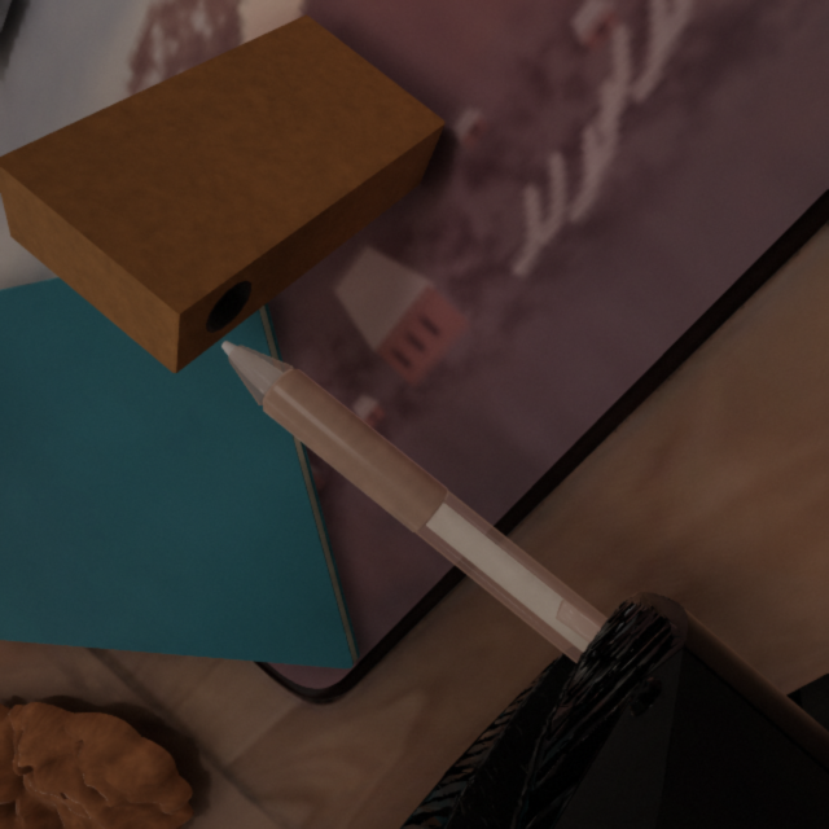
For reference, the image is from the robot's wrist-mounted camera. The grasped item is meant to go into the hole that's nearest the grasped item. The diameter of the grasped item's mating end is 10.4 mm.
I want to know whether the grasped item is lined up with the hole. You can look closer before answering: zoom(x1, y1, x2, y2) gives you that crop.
zoom(70, 230, 370, 530)
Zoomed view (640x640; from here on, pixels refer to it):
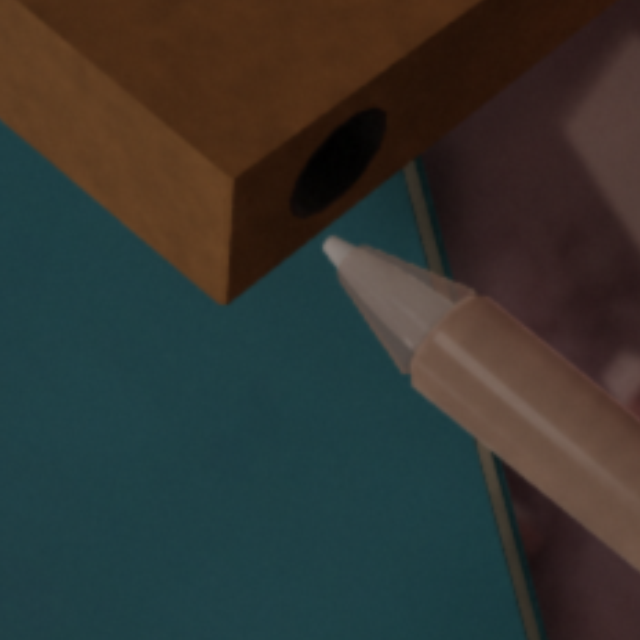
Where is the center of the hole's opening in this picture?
(339, 163)
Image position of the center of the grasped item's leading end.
(327, 242)
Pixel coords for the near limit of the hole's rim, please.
(321, 147)
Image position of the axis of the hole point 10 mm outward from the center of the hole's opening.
(418, 229)
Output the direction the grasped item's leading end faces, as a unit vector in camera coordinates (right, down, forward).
[-0.78, -0.62, 0.07]
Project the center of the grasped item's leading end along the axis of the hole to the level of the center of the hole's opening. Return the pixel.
(271, 195)
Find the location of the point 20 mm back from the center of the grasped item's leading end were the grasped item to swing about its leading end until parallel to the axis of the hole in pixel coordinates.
(497, 383)
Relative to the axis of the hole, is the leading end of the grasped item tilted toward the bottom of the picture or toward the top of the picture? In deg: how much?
0.9° down
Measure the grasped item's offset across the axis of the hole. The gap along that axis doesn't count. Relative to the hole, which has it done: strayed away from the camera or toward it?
toward
